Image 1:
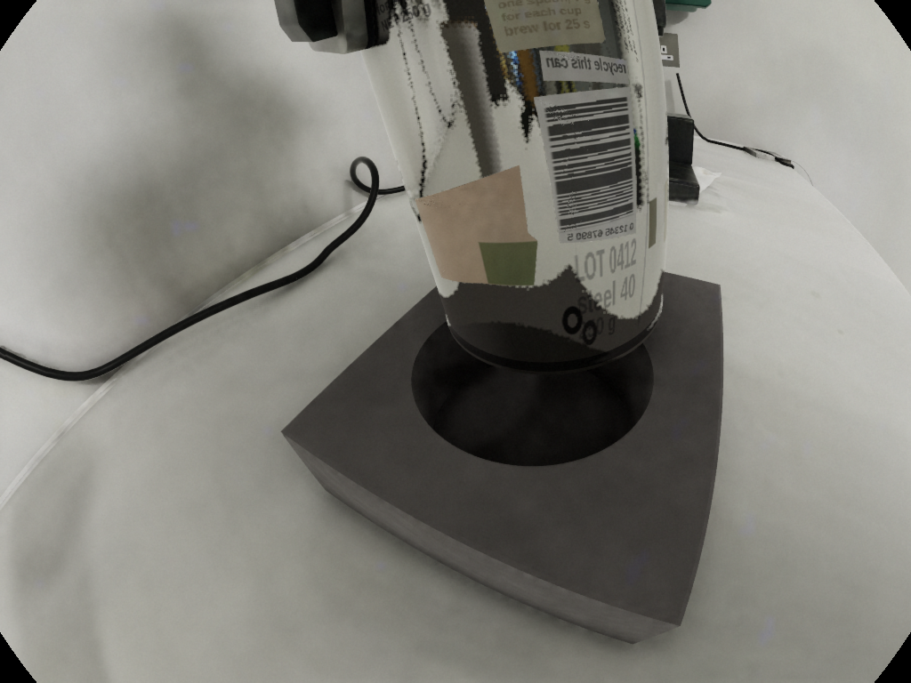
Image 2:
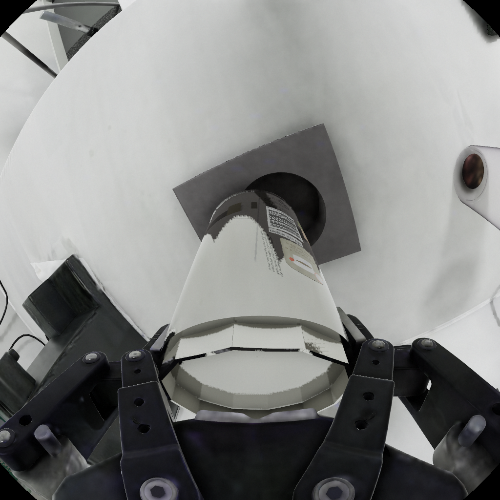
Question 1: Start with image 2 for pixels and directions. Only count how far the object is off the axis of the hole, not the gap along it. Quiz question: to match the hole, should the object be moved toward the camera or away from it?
Toward it
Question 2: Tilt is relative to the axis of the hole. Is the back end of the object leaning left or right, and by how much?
Right, 6°
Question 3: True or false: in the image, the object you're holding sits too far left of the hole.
True
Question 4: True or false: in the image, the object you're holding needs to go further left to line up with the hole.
False
